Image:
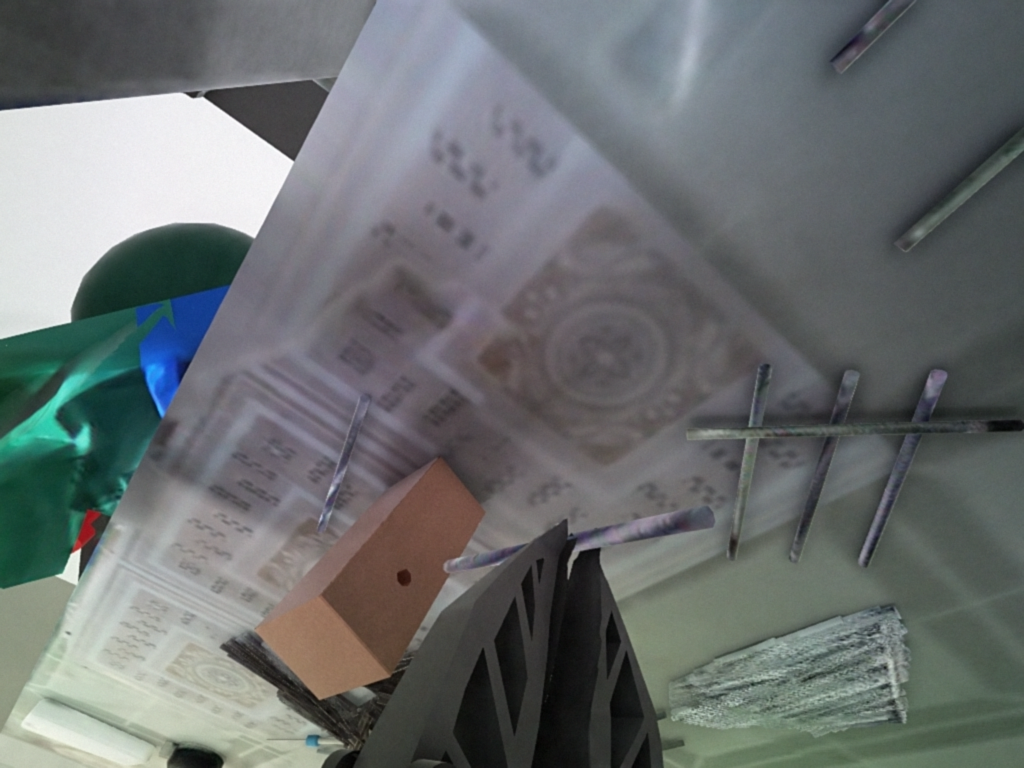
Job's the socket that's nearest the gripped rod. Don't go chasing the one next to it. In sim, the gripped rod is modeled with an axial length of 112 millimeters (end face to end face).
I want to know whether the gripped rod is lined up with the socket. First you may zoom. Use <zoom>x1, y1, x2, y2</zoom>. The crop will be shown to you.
<zoom>360, 510, 520, 670</zoom>
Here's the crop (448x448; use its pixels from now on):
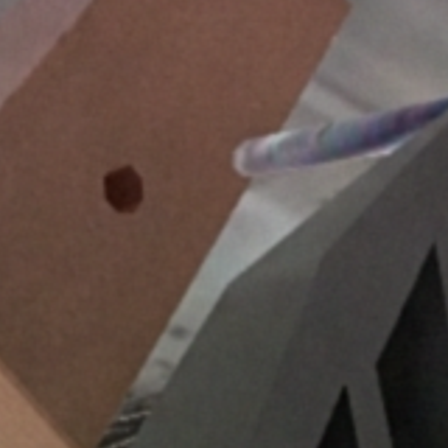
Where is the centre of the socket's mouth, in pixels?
(123, 188)
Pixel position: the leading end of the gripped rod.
(248, 158)
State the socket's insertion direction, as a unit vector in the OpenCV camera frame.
[-0.73, 0.49, 0.47]
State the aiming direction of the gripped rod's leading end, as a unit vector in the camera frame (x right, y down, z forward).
[-0.57, 0.37, 0.73]
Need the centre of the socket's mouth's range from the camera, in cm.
20.8 cm
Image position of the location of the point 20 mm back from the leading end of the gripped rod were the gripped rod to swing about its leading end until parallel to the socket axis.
(353, 110)
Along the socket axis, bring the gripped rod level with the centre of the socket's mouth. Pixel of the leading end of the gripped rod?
(146, 205)
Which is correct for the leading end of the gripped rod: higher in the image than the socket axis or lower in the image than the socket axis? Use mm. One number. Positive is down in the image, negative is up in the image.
3.4
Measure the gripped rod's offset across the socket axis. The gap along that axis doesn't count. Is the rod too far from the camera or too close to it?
Too far from the camera, by 2.8 mm.
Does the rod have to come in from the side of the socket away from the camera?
Yes
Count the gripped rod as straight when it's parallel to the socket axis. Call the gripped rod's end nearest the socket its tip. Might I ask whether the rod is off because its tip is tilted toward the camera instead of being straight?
No
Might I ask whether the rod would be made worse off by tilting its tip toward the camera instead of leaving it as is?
No
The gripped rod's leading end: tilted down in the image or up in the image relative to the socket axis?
up
